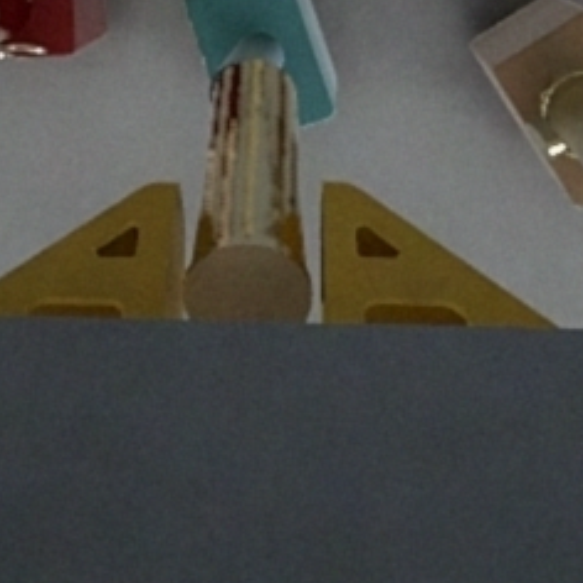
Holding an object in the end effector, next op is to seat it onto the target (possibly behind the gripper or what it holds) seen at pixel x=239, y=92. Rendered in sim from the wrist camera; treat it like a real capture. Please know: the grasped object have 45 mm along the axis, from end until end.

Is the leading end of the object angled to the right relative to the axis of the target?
No

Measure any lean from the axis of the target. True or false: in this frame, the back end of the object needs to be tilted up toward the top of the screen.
True

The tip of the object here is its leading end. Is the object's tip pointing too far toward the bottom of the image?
No
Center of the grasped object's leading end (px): [254, 96]
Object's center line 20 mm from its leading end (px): [252, 173]
